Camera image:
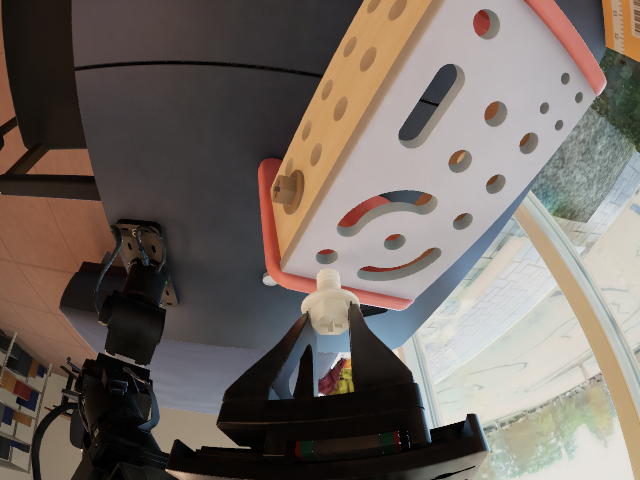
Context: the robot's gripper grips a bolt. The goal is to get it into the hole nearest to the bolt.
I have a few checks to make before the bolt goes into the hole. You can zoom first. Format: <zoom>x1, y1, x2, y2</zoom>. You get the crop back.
<zoom>250, 190, 390, 330</zoom>
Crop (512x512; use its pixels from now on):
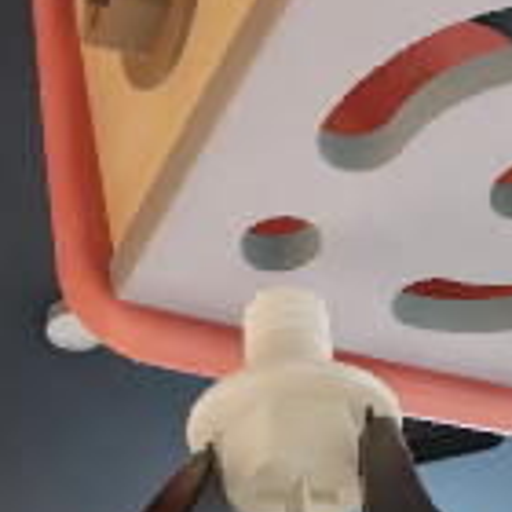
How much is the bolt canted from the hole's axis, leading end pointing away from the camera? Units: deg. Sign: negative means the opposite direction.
5
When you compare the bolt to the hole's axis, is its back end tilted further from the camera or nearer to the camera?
Nearer
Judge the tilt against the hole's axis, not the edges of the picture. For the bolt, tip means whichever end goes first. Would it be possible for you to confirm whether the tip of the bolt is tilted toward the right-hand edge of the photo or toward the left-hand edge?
It is tilted toward the right-hand edge.
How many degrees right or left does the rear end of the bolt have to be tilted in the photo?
2° right.
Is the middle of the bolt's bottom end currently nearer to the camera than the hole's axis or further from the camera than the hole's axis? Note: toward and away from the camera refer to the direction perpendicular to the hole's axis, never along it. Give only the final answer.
Nearer
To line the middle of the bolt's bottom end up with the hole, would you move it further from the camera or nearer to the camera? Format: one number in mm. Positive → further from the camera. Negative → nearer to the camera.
4.9
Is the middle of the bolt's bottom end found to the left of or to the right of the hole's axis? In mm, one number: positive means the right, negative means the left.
-0.3
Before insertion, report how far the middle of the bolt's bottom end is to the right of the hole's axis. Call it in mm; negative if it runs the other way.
-0.3
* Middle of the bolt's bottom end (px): (286, 306)
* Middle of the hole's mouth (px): (280, 245)
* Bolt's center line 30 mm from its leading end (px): (298, 450)
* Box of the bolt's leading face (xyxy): [249, 280, 323, 331]
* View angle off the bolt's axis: 47°
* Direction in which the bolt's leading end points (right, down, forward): [-0.04, -0.65, 0.76]
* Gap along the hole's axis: 18.2 mm
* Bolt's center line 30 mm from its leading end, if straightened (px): (304, 458)
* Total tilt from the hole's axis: 5°
